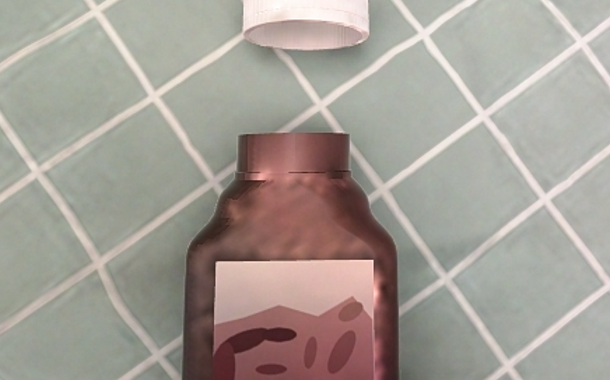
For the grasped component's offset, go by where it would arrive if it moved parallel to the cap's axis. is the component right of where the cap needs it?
no

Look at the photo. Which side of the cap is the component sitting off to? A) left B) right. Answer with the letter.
A
